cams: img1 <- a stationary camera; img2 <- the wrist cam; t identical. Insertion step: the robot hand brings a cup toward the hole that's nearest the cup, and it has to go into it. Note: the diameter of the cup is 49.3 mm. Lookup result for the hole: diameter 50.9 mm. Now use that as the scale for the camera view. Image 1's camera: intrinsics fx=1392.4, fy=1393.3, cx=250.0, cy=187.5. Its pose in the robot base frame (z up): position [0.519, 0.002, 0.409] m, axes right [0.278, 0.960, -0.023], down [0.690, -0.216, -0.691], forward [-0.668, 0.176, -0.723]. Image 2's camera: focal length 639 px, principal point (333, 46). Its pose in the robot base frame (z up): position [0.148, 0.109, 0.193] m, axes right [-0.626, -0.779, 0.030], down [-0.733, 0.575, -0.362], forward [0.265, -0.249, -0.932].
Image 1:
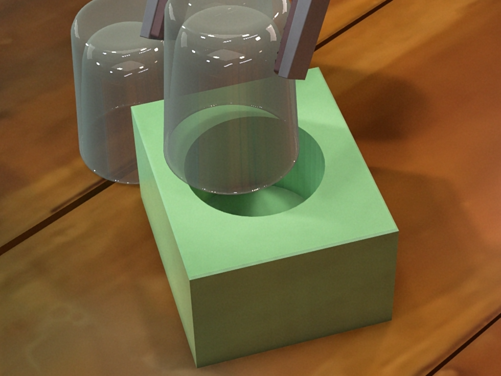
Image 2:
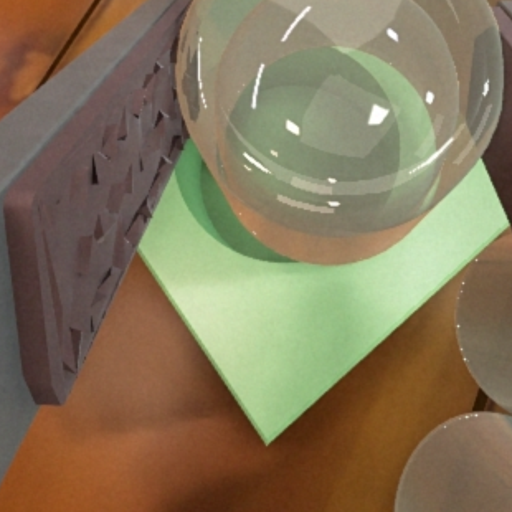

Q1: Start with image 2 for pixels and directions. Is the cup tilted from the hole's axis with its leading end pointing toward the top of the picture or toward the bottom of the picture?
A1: Up
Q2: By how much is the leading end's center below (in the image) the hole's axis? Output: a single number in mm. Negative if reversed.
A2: 1.4
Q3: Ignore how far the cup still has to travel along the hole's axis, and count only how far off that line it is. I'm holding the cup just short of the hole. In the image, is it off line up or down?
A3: down
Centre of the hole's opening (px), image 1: (254, 164)
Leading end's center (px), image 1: (231, 148)
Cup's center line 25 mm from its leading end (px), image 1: (230, 96)
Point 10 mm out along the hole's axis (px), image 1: (253, 145)
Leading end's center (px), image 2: (330, 146)
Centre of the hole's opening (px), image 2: (287, 143)
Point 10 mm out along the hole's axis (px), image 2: (285, 133)
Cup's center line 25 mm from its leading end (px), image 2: (333, 121)
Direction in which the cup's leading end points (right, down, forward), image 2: [-0.03, 0.33, 0.94]
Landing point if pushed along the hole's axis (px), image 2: (329, 150)
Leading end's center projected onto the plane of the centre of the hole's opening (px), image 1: (231, 155)
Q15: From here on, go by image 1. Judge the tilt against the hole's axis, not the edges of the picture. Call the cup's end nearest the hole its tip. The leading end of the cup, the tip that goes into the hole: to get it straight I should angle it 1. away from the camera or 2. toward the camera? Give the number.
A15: 1
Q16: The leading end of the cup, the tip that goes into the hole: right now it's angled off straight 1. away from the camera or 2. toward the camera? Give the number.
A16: 2
